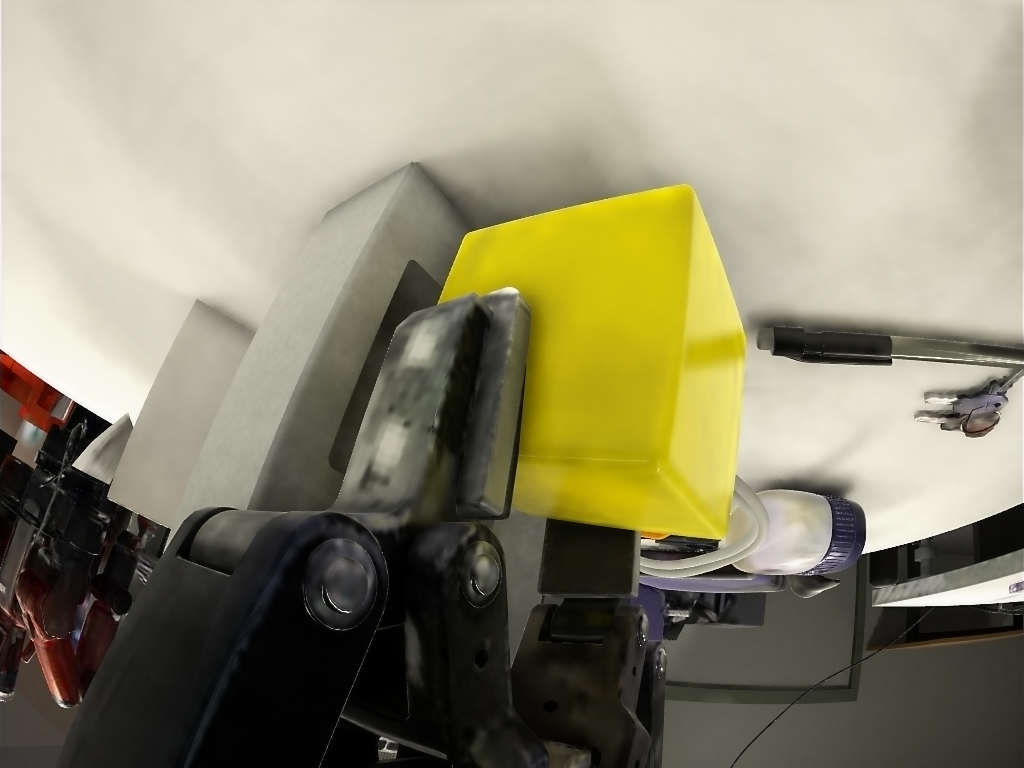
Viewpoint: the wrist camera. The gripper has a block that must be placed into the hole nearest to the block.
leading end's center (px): [497, 383]
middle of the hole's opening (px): [449, 408]
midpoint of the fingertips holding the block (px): [551, 383]
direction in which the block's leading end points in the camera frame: [-0.80, 0.02, 0.59]
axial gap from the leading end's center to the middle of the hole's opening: 10.3 mm
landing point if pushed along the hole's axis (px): [462, 388]
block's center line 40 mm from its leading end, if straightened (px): [670, 360]
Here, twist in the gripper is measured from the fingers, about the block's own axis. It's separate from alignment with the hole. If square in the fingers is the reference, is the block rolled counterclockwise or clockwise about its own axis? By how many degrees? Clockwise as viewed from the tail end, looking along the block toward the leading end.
counterclockwise, 5 degrees
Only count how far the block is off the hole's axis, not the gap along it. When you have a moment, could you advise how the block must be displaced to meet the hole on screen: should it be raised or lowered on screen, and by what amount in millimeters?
Lowered, 4.4 mm
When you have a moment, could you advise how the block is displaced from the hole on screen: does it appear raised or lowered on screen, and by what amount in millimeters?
Raised, 4.4 mm
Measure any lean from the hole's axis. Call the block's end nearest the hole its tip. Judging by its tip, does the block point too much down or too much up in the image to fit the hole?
up
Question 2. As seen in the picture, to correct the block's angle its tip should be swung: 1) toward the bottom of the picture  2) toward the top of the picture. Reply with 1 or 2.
1
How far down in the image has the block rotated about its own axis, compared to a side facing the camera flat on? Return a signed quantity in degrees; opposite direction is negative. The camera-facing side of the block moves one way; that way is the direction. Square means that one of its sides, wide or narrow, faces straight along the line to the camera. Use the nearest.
-27
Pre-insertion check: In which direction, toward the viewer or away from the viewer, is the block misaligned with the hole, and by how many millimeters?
Away from the viewer, 5.4 mm
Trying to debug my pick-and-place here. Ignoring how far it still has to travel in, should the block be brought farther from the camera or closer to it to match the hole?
Closer
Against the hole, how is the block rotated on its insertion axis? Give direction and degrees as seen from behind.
Anticlockwise 4°
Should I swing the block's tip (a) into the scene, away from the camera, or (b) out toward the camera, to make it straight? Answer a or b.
b
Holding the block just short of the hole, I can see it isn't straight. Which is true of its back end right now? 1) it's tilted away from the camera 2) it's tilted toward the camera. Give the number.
2
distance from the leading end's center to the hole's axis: 6.9 mm
